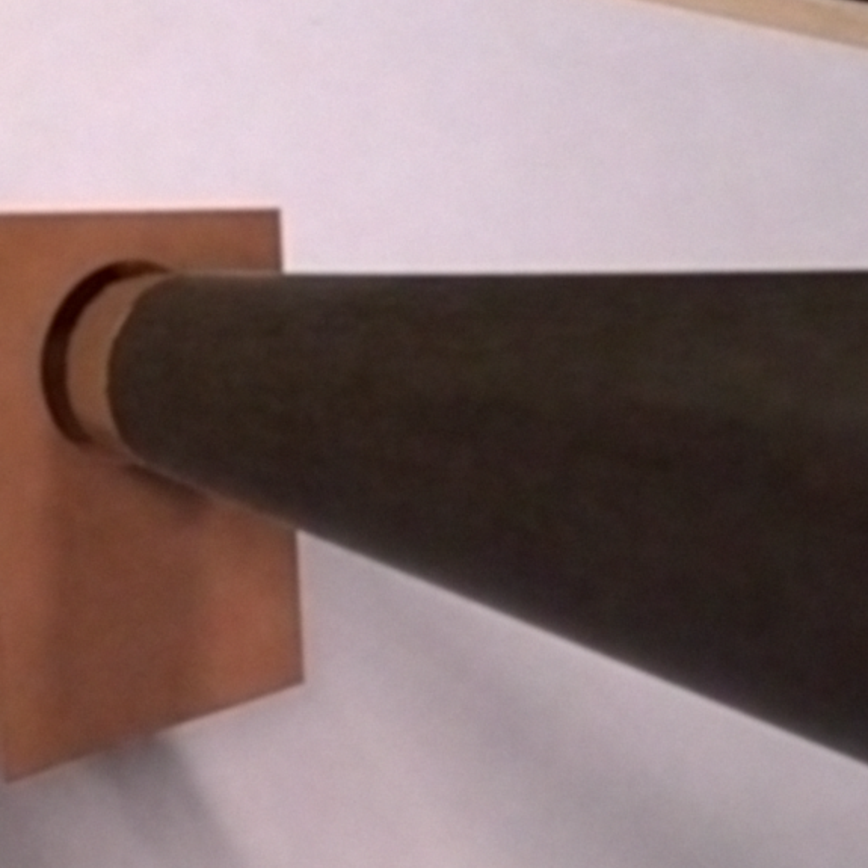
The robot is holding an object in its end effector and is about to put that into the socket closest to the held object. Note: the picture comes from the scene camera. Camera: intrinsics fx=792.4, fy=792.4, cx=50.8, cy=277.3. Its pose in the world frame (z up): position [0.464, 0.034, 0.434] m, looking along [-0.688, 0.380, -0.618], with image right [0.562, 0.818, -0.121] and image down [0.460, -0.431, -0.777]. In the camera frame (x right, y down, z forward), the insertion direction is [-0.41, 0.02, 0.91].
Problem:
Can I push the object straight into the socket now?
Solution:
Yes. It's lined up and straight, so guide it straight in.
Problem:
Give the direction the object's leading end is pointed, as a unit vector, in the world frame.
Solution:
[-0.86, -0.03, -0.52]
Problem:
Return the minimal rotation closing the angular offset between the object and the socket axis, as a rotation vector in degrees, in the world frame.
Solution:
[1, -1, -1]
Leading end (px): (138, 364)
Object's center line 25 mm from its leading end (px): (321, 390)
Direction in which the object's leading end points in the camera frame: [-0.44, 0.02, 0.90]
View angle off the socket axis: 30.6°
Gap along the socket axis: 1.1 mm
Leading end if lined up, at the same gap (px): (137, 362)
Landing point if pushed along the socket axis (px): (133, 363)
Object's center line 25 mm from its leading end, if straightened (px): (313, 391)
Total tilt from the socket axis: 1.8°
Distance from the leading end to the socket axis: 0.2 mm
